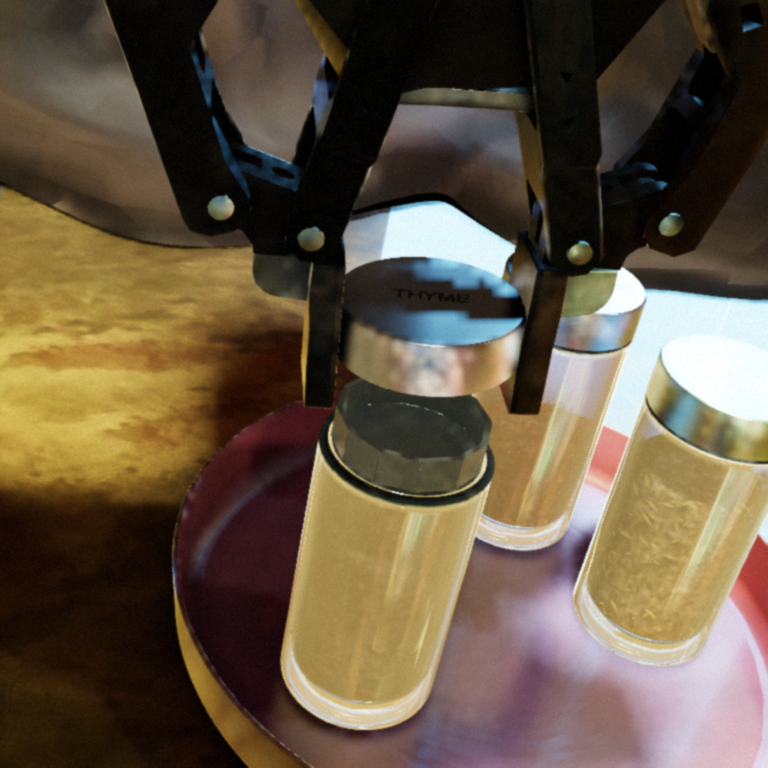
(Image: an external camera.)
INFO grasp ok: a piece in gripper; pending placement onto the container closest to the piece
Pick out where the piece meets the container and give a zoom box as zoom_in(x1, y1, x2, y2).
zoom_in(290, 210, 570, 490)
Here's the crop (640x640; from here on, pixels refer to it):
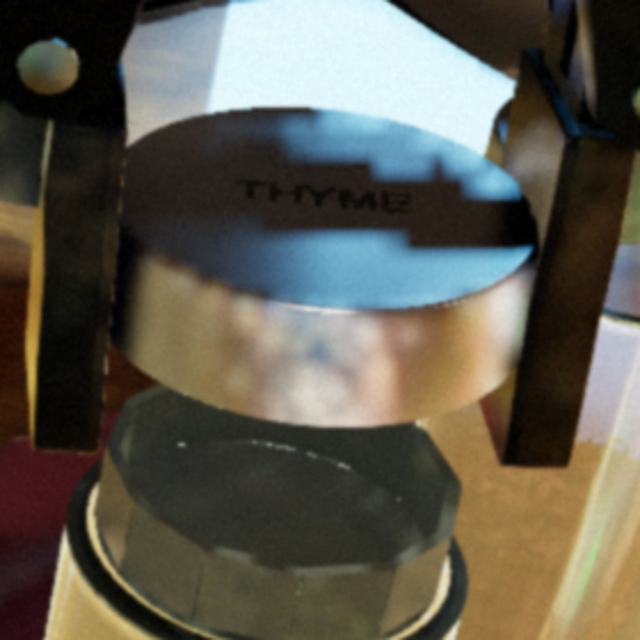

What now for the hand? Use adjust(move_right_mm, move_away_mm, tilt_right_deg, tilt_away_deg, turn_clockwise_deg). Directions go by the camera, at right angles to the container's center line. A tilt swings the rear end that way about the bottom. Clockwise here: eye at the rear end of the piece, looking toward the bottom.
adjust(1.1, -1.3, 5, 0, 0)

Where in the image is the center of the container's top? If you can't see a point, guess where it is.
(285, 465)

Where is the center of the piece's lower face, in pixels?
(309, 311)

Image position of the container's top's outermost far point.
(306, 372)

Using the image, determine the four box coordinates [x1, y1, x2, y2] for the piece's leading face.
[93, 209, 524, 427]

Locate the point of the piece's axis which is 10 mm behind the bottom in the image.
(320, 223)

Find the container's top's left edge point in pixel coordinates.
(108, 424)

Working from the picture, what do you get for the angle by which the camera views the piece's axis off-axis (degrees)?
60°

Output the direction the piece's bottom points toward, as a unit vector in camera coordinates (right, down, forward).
[-0.08, 0.85, 0.53]

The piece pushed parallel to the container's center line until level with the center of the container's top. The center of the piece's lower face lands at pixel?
(276, 455)
